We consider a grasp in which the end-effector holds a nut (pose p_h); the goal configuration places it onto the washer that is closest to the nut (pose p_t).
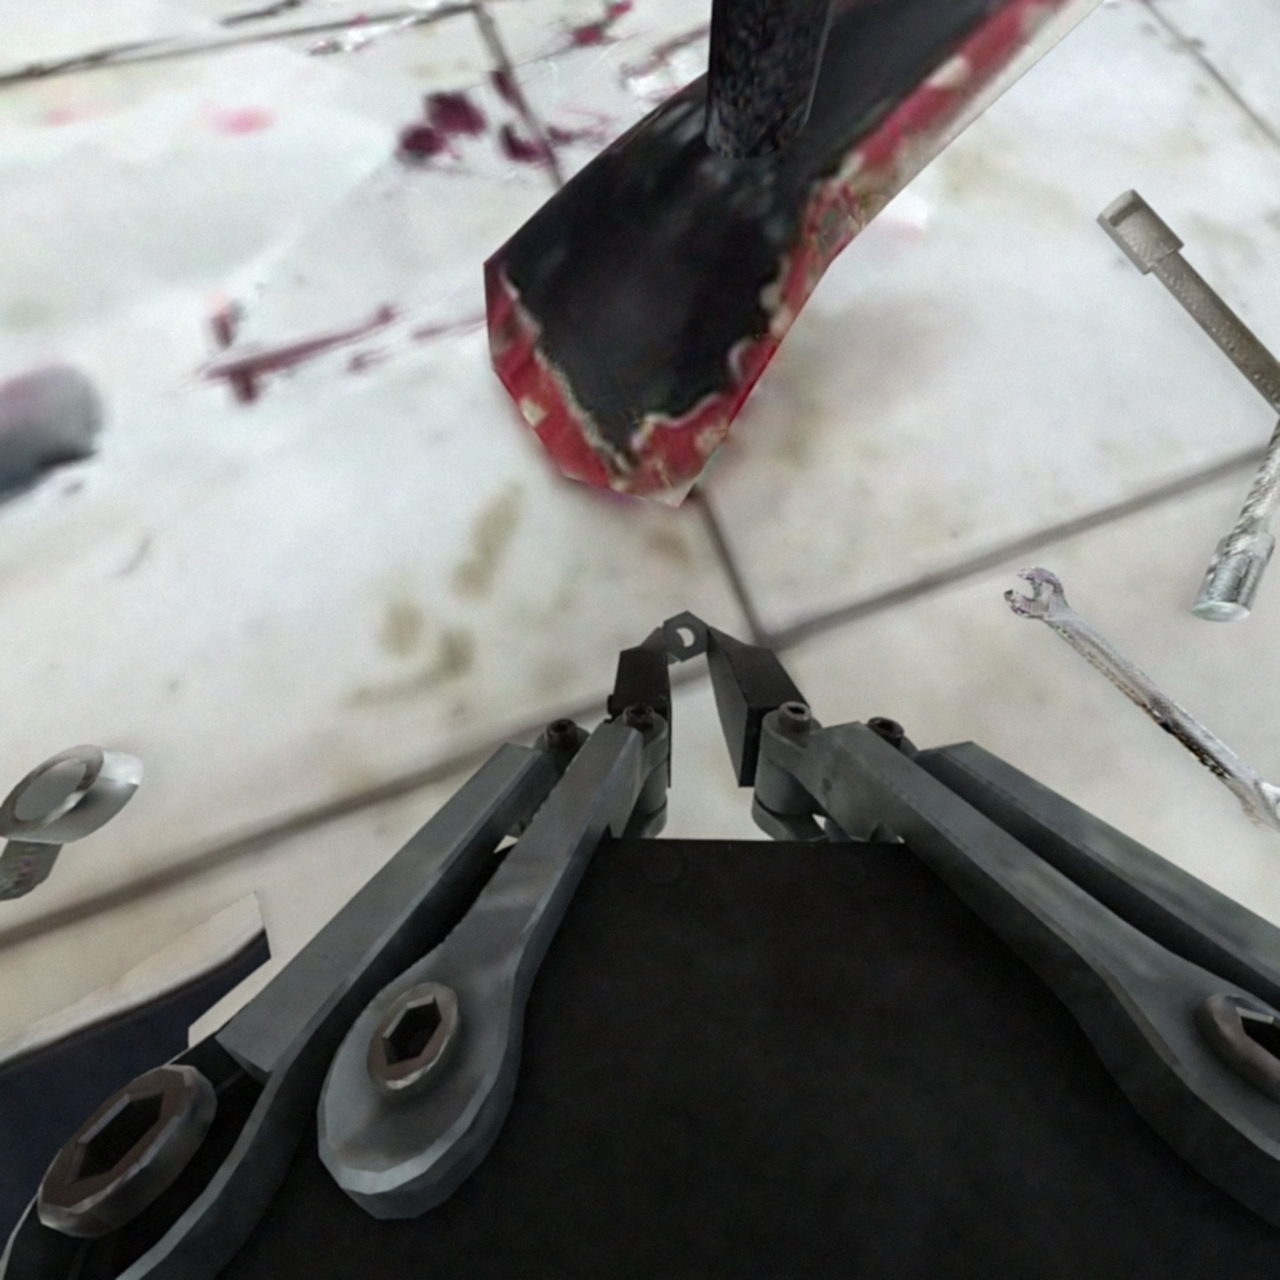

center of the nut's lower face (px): (683, 638)
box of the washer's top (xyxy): [646, 627, 685, 664]
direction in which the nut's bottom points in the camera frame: [0.03, 0.12, 0.99]
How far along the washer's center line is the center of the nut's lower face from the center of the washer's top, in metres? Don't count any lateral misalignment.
Unclear from nearly end-on: probably 0.020 to 0.037 m. A look from the side would help.
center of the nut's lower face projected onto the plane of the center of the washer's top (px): (674, 650)
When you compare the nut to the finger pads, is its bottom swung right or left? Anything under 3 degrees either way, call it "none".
none
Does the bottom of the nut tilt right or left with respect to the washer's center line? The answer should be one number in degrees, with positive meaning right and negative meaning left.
4
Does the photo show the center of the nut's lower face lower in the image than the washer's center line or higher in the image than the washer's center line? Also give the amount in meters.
0.002 m lower
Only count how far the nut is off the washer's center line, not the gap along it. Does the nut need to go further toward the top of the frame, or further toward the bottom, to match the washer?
Further toward the top
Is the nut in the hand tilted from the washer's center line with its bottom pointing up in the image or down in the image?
up
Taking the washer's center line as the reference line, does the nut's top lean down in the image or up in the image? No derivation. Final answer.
down
